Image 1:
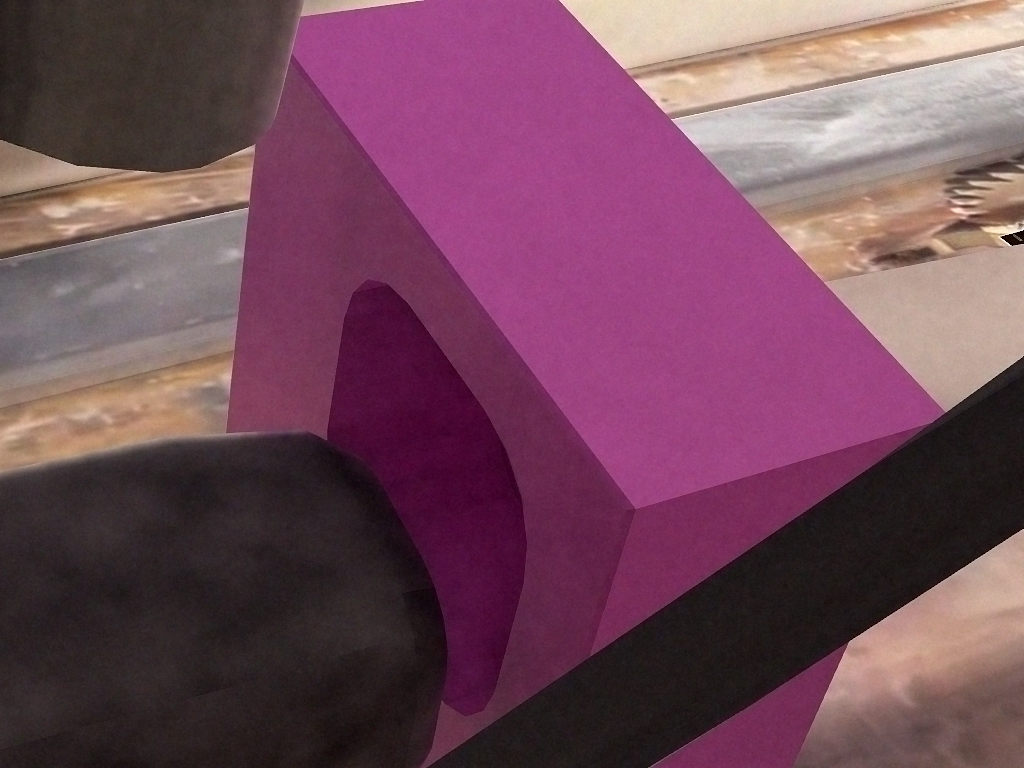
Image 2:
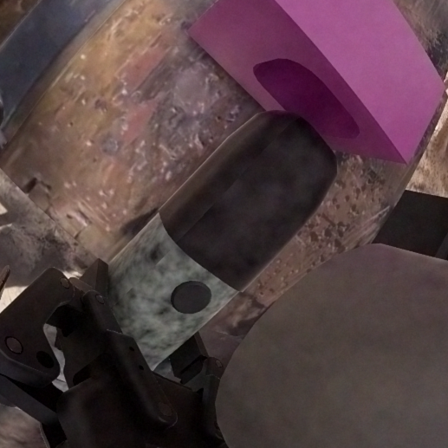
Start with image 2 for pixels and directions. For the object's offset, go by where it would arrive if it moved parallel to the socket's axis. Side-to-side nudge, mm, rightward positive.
-11.5 mm
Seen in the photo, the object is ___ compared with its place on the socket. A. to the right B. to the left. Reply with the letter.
A
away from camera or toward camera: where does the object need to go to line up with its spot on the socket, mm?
toward camera, 11.5 mm
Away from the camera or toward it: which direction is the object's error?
Away from the camera.
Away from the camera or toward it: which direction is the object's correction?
Toward the camera.
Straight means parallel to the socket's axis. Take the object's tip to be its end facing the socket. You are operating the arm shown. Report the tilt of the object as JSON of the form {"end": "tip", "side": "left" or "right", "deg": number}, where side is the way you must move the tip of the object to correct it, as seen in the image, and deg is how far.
{"end": "tip", "side": "left", "deg": 4}
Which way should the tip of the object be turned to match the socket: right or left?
Left
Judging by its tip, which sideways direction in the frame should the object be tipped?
Left
